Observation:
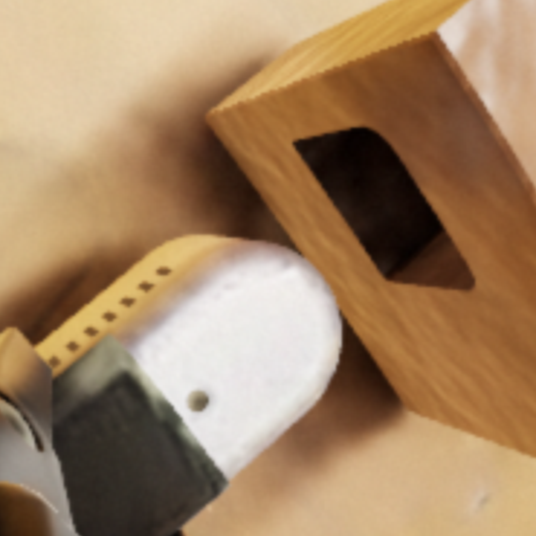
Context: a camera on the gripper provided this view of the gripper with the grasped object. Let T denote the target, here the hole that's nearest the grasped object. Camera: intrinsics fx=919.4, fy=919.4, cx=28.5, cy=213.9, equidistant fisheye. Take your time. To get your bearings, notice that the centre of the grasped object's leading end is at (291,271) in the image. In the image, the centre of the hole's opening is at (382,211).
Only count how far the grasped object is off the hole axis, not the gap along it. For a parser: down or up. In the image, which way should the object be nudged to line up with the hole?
down
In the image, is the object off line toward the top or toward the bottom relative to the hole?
Toward the top
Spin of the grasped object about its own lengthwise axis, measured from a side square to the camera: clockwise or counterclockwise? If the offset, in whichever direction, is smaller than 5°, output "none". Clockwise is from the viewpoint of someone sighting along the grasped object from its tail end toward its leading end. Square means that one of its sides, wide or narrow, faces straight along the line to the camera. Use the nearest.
clockwise
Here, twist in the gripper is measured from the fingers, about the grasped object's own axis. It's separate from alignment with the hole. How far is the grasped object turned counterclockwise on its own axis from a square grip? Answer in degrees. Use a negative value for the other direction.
-3
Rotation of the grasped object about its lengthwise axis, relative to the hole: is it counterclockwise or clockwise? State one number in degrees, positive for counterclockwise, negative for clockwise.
-2
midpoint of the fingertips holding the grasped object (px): (47,493)
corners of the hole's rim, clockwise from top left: (289,141), (375,122), (485,293), (385,281)
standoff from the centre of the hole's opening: 14.4 mm
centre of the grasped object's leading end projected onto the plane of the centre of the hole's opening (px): (368,203)
